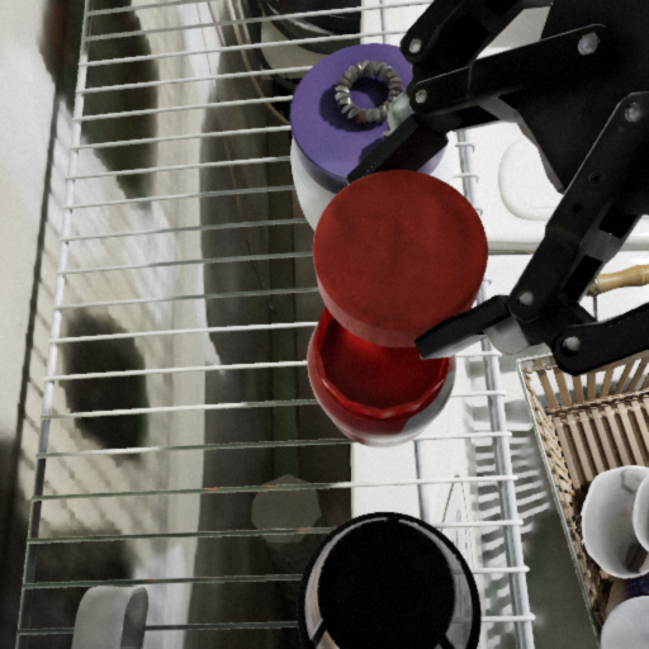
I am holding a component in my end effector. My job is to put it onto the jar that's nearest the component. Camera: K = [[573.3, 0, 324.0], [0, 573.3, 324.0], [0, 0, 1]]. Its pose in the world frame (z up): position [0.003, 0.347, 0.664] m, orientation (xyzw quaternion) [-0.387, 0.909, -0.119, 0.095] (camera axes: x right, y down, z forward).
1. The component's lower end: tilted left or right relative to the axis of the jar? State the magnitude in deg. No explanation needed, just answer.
0°
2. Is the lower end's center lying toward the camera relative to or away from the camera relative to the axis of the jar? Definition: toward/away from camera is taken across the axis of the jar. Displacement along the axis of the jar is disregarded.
Away
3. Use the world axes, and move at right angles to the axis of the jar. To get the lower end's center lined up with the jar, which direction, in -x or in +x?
-x
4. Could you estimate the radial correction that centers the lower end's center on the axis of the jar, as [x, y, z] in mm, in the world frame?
[-13.1, 21.3, 0.0]
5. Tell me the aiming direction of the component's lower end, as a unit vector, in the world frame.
[-0.01, 0.00, -1.00]
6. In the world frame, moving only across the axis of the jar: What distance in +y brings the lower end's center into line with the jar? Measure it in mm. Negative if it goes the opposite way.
+21
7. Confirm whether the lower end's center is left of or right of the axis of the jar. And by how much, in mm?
Right, 4 mm
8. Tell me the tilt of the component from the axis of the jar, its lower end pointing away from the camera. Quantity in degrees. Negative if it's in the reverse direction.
0
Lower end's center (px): [397, 269]
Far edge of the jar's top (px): [387, 278]
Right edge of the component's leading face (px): [480, 275]
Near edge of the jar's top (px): [375, 411]
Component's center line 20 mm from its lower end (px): [399, 248]
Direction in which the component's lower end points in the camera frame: [0.08, 0.30, 0.95]
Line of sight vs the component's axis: 23°
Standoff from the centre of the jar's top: 20 mm
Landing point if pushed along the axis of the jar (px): [395, 287]
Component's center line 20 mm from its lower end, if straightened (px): [399, 248]
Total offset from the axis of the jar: 25 mm
